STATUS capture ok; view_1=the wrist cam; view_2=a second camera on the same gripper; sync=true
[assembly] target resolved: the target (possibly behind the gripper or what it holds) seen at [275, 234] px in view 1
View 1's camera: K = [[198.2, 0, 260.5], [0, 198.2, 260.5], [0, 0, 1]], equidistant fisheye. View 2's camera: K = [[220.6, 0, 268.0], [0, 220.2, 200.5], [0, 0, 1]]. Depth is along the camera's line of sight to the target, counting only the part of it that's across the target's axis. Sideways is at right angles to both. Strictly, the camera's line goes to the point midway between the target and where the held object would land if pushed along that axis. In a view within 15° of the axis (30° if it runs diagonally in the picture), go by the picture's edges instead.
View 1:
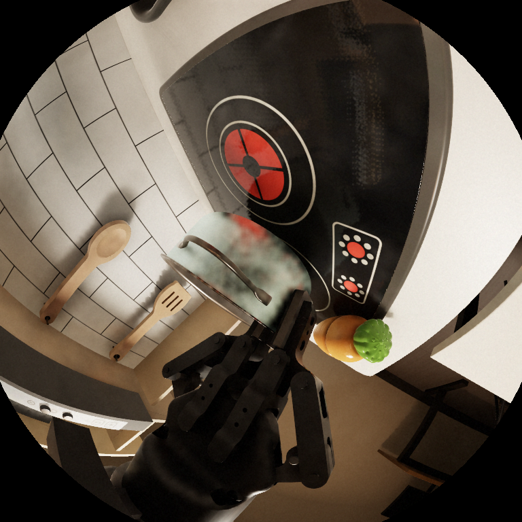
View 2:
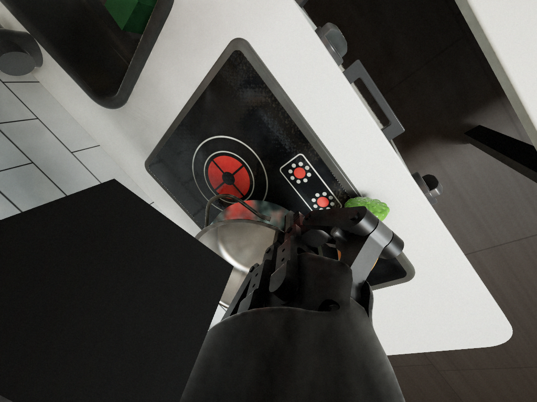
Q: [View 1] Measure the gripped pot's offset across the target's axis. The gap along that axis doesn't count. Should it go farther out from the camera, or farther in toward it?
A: Farther in toward the camera, 23.2 mm.
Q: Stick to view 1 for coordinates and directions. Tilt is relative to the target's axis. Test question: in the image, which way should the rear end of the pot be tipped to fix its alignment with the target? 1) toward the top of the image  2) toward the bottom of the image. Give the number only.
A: 1
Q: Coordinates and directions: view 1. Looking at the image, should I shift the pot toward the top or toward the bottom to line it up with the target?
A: Shift it toward the top of the image.
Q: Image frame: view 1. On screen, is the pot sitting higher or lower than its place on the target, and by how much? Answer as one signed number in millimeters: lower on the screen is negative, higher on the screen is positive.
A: -1.5 mm
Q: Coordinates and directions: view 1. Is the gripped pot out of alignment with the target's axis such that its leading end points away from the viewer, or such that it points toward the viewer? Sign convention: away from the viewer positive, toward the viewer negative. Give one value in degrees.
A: 1
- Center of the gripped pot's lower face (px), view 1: (257, 254)
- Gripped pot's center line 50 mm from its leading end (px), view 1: (222, 303)
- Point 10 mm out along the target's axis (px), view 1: (267, 242)
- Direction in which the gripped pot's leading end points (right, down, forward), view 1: [0.54, -0.77, 0.34]
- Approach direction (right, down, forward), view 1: [0.67, -0.66, 0.34]
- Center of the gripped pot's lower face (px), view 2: (261, 240)
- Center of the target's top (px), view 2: (264, 216)
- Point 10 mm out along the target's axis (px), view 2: (260, 220)
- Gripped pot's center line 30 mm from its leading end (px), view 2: (255, 258)
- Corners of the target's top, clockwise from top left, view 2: (236, 45), (409, 276), (279, 310), (146, 167)
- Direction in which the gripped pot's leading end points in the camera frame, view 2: [0.17, -0.47, 0.87]
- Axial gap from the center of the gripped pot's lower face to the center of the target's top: 14.1 mm
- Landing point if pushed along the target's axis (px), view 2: (265, 232)
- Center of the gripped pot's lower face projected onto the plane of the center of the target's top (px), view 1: (267, 244)
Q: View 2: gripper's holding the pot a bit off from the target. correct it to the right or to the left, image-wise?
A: to the left
